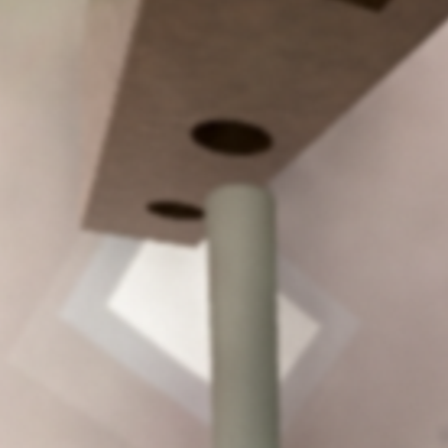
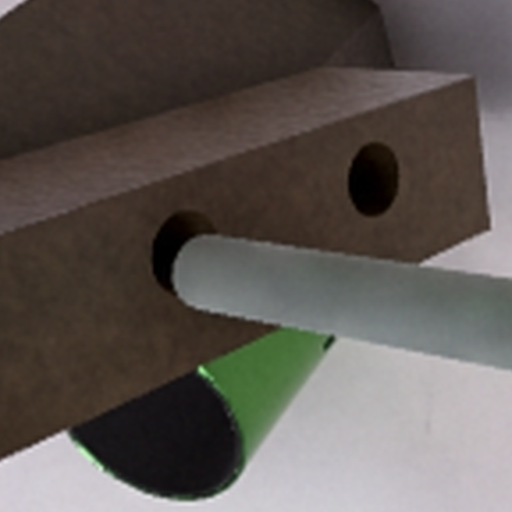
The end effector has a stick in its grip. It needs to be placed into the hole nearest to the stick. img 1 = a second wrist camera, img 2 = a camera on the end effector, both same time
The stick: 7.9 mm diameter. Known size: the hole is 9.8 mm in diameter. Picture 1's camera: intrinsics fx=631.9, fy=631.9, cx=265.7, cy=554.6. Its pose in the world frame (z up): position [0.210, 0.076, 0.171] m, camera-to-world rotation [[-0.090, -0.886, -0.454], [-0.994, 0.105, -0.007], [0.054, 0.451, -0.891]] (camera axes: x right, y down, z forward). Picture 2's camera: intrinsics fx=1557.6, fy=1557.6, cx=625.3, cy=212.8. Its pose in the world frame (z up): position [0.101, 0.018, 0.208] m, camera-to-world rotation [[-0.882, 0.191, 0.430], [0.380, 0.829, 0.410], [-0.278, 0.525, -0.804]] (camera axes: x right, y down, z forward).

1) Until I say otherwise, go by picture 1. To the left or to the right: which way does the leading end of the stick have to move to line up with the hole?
Left
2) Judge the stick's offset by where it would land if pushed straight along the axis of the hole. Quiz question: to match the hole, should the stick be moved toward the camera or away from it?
Away from it
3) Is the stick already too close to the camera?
Yes
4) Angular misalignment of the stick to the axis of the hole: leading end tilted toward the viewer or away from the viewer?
Away
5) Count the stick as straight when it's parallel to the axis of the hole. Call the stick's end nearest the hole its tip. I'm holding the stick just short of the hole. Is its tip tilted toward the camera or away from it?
Away from the camera.
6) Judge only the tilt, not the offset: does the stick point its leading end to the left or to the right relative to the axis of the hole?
Left
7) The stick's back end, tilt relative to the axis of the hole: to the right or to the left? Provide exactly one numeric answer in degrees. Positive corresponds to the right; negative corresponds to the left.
5
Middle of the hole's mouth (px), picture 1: (232, 138)
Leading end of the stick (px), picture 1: (240, 197)
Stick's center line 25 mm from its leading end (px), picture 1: (245, 422)
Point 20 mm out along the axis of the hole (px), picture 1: (222, 319)
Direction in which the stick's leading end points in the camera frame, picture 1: [-0.02, -0.99, -0.11]
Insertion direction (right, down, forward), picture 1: [0.07, -0.97, -0.22]
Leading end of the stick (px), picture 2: (202, 271)
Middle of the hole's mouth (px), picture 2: (186, 253)
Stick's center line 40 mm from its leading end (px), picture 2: (458, 315)
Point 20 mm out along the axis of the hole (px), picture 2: (317, 272)
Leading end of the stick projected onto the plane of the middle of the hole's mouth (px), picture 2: (155, 264)
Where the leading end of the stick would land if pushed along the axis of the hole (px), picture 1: (244, 124)
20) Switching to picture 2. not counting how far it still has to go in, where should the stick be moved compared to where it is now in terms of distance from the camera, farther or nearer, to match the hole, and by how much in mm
farther, 4 mm
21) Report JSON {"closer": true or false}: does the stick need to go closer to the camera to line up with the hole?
{"closer": false}
